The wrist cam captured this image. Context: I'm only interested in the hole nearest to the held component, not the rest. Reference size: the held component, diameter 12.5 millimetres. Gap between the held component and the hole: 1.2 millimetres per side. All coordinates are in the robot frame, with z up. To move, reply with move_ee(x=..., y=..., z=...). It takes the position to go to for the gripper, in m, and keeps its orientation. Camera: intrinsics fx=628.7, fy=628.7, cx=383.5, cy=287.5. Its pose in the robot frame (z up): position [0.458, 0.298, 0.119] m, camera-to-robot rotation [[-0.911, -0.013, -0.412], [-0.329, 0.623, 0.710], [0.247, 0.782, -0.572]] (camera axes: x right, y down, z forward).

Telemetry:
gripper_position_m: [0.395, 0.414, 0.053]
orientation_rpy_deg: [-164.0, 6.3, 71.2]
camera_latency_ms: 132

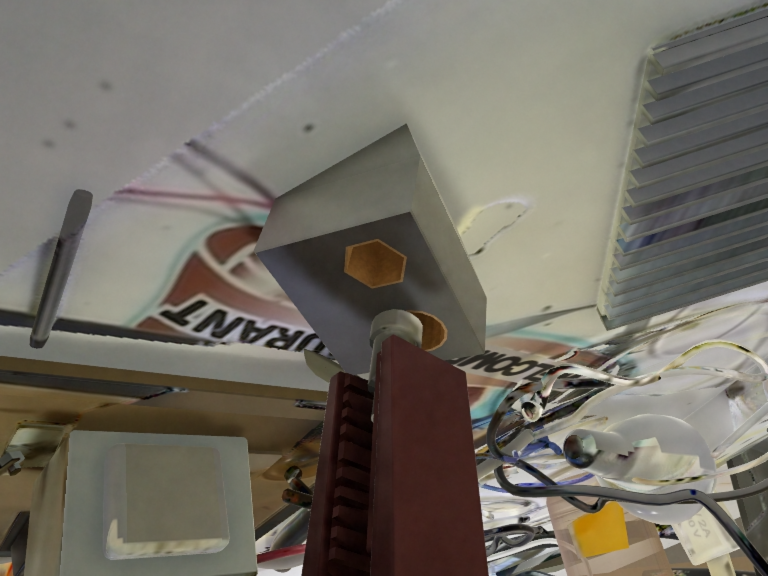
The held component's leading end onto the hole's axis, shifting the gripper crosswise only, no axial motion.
move_ee(x=0.389, y=0.418, z=0.055)
